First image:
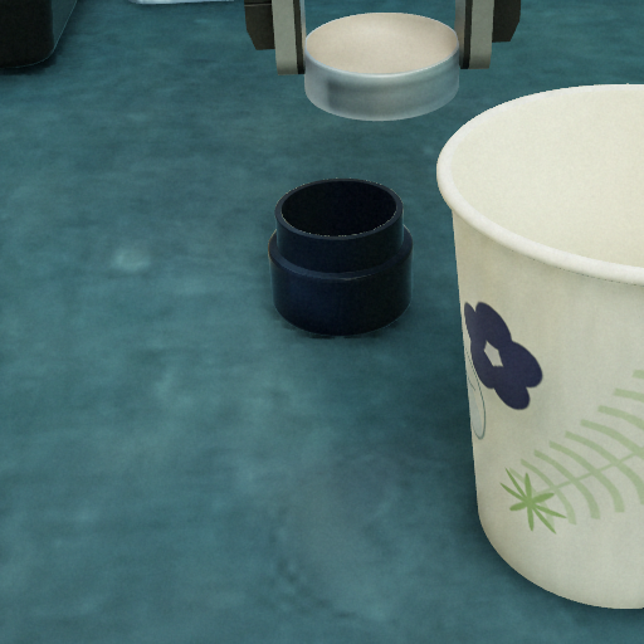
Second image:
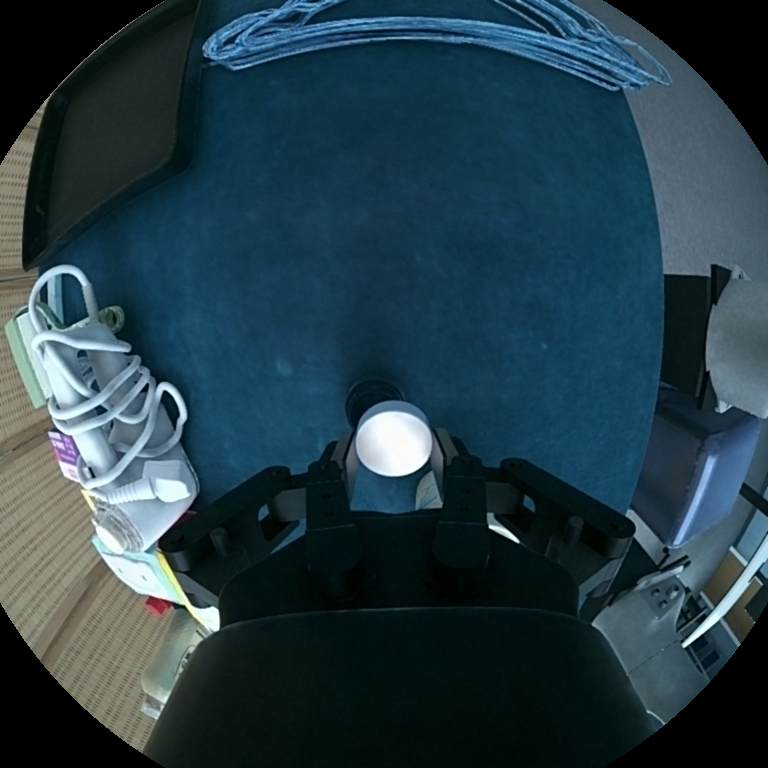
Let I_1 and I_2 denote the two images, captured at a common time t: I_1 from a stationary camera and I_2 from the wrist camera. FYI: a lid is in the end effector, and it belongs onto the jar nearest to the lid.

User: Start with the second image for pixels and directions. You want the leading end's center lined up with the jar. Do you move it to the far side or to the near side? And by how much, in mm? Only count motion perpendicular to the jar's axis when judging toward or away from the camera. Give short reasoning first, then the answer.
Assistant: The second image: leading end at (393, 434), jar at (374, 415)
The first image: leading end at (381, 85), jar at (338, 206)
Let g be the gap along the axis, d the offset away from the second image's camera, and s the offset to the right in the second image
s ≈ 12.1 mm
In the second image it looks 8.5 mm out along the axis: 0.39 g + 0.92 d - 0.07 s = 8.5
In the first image it looks 30.9 mm out along the axis: 0.88 g - 0.47 d - 0.05 s = 30.9
Solving: g = 33.6 mm, d = -4.1 mm
Answer: 4.1 mm to the far side

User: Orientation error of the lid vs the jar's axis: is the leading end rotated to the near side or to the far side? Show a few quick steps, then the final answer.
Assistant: Leading end at (393, 434)
10 mm back along its center line: (394, 443)
If it were straight, that would be at (394, 442)
The difference has a component of 1.1 px to the far side
At about 1.72 px/mm, that's 1.1 / 1.72 = 0.6 mm
Its back end leans asin(0.6 / 10) = 3° that way, so its leading end points to the near side
Answer: near side

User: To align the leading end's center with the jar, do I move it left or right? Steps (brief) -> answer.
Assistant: Leading end at (393, 434), jar at (374, 415)
Gap along the axis ≈ 33.7 mm
Pushed straight on, it lands at (393, 411)
Its miss has a component of 18.7 px right
Scale that way ≈ 1.55 px/mm
Offset = 18.7 / 1.55 = 12.1 mm
Answer: left
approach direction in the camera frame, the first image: [0.05, 0.82, 0.57]
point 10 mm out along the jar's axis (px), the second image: (373, 422)
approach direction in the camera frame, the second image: [0.02, -0.29, 0.96]
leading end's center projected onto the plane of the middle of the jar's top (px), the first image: (382, 200)

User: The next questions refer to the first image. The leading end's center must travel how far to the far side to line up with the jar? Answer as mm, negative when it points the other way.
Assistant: -2.9

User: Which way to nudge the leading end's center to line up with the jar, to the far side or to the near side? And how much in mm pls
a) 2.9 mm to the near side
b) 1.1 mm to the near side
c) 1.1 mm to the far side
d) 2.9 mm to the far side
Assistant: a
